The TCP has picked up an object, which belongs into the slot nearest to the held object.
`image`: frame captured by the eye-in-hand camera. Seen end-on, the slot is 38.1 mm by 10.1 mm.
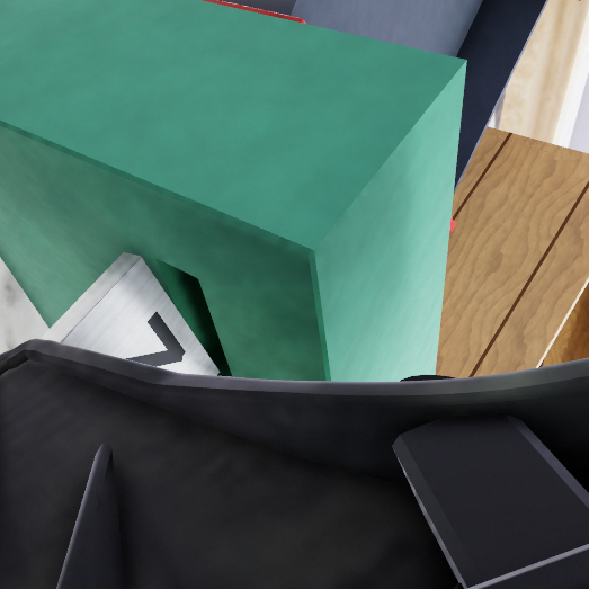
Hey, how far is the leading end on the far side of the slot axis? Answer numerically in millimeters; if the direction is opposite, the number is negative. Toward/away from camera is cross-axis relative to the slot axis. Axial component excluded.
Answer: +2.0
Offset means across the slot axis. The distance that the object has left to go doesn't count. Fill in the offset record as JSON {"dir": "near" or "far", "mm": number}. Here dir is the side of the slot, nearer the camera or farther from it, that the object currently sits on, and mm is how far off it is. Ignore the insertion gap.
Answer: {"dir": "far", "mm": 2.0}
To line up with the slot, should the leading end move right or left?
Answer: Right
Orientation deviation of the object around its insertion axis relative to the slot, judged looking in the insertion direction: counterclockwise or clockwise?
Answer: counterclockwise
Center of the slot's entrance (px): (199, 327)
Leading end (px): (174, 314)
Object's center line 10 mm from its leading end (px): (143, 350)
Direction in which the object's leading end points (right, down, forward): [0.62, -0.71, 0.34]
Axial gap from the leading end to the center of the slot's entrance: 0.5 mm
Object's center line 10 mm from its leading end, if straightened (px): (143, 350)
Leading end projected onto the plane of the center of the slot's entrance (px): (176, 312)
